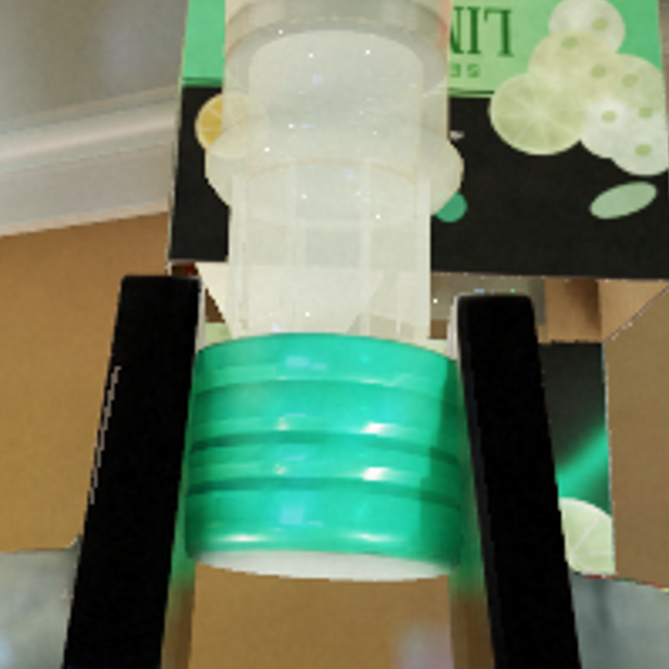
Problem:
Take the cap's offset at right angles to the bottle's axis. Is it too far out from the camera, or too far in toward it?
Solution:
Too far in toward the camera, 3.1 mm.
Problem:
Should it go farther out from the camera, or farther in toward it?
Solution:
Farther out from the camera, 3.1 mm.
